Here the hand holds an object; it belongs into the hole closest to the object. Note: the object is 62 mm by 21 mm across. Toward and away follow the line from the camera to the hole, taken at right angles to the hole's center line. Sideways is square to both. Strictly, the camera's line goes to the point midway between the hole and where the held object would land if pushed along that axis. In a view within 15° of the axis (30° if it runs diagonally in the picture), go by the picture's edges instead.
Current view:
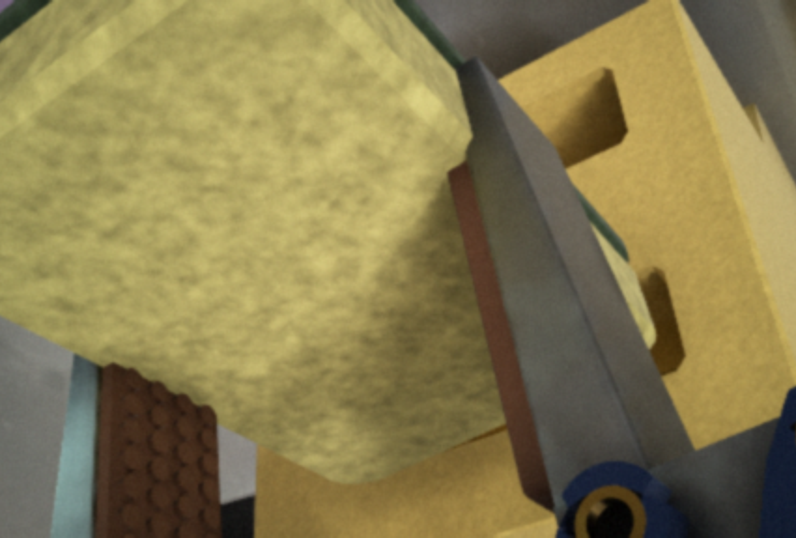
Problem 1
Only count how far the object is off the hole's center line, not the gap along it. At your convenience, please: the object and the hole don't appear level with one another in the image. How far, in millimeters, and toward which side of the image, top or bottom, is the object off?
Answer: Toward the bottom, 4 mm

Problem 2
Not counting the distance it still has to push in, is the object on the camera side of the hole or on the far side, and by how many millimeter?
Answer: On the camera side, 9 mm.

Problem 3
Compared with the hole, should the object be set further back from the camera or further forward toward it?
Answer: Further back

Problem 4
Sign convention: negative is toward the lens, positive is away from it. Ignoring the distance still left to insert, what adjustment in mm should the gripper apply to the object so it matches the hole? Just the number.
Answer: 9

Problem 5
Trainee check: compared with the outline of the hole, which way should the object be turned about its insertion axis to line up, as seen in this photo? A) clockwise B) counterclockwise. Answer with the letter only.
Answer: A
